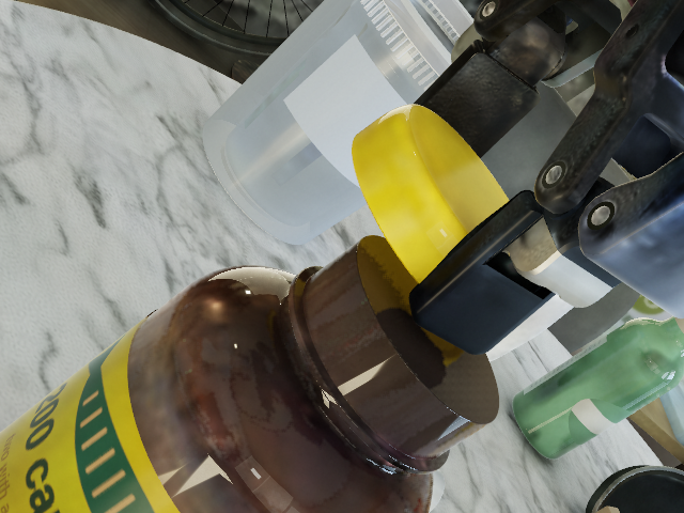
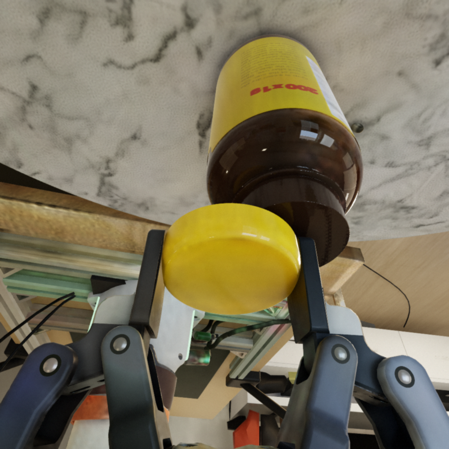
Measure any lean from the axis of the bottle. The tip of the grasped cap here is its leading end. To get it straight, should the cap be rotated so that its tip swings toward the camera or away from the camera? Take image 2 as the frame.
Toward the camera
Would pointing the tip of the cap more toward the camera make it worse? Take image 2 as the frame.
No
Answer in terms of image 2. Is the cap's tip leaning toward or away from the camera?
It's leaning away from the camera.
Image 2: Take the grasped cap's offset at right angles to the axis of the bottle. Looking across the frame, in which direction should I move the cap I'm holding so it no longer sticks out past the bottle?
To the right.
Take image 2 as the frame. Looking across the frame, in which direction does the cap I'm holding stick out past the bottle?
To the left.
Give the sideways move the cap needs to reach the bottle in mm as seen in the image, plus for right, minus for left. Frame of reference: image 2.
+26 mm
